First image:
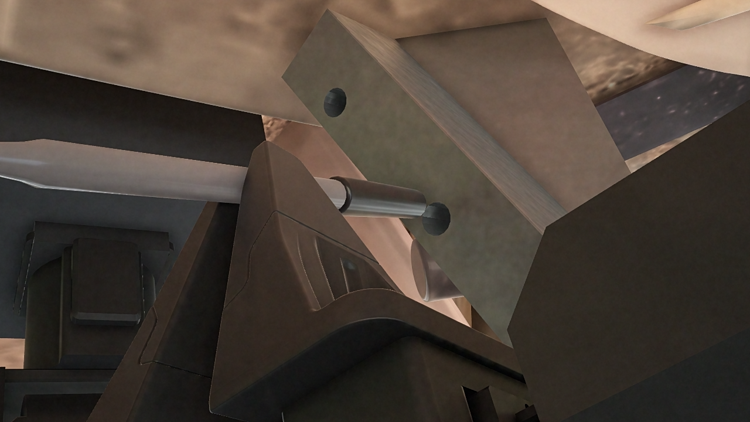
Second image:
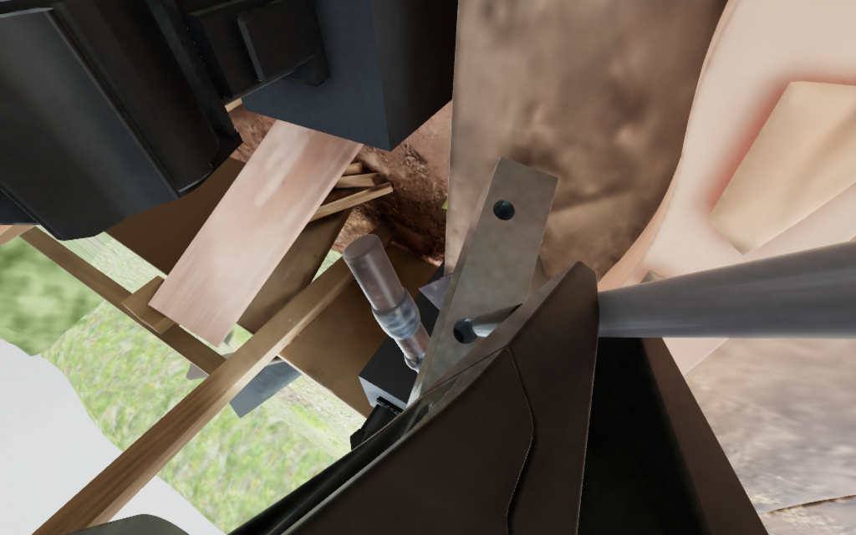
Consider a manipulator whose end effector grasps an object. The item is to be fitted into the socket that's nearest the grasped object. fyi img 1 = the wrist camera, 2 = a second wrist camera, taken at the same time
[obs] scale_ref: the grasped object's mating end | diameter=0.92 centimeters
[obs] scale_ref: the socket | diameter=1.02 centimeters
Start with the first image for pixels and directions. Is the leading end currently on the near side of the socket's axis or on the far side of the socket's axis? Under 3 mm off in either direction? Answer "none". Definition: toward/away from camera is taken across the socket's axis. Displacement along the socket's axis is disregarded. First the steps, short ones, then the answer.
The first image: leading end at (415, 204), socket at (436, 218)
The second image: leading end at (482, 325), socket at (465, 331)
Let g be the gap along the axis, d the offset away from the first image's camera, and s the offset downward in the first image
s ≈ -3.3 mm
In the first image it looks 6.5 mm out along the axis: 0.55 g + 0.83 d + 0.01 s = 6.5
In the second image it looks 1.8 mm across the axis (down is positive): -0.95 d - 0.32 s = 1.8
Solving: g = 13.1 mm, d = -0.8 mm
So: none
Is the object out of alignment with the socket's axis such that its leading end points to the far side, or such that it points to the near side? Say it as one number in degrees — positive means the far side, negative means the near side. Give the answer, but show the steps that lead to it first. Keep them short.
Leading end at (415, 204)
50 mm back along its center line: (318, 193)
If it were straight, that would be at (298, 183)
The difference has a component of 20.0 px to the near side
At about 3.08 px/mm, that's 20.0 / 3.08 = 6.5 mm
Its tail end leans asin(6.5 / 50) = 7° that way, so its leading end points to the far side
So: 7
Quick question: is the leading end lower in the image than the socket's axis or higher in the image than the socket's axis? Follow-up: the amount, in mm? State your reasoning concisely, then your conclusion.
Leading end at (415, 204), socket at (436, 218)
Gap along the axis ≈ 13.1 mm
Pushed straight in, it lands at (440, 208)
Its miss has a component of 10.8 px toward the top of the picture
Scale that way ≈ 3.28 px/mm
Offset = 10.8 / 3.28 = 3.3 mm
So: Higher, 3.3 mm
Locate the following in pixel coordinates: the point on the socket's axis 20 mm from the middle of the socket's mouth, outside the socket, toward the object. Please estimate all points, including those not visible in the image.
(397, 212)
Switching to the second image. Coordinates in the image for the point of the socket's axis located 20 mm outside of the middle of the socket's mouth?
(478, 322)
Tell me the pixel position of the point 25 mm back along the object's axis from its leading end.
(504, 323)
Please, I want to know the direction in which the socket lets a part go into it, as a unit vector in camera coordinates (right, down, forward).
[-0.12, 0.31, 0.94]
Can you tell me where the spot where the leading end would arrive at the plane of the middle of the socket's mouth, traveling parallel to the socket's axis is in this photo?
(473, 331)
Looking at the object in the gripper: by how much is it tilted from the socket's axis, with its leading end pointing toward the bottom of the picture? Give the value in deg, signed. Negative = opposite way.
-8
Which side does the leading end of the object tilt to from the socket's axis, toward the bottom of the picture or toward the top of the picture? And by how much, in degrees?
Up, 8°
